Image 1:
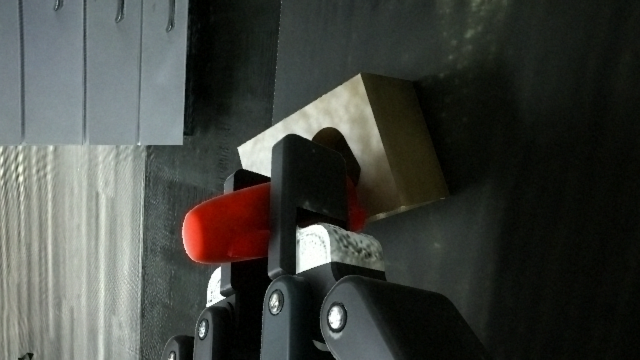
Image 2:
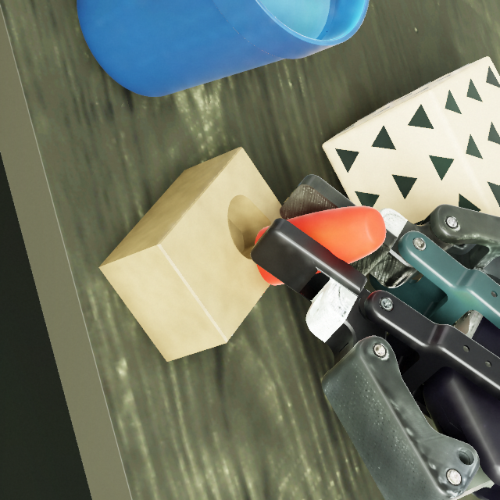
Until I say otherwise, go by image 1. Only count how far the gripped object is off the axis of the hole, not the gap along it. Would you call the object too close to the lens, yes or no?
Yes
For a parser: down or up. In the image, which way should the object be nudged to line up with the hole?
up
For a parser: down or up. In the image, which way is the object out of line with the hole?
down
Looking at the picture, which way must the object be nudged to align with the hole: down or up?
Up
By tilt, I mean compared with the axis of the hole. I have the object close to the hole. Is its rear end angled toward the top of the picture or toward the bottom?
Bottom
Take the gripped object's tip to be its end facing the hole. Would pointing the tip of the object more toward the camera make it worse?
Yes
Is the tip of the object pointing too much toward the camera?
Yes
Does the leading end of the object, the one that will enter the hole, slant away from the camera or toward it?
toward
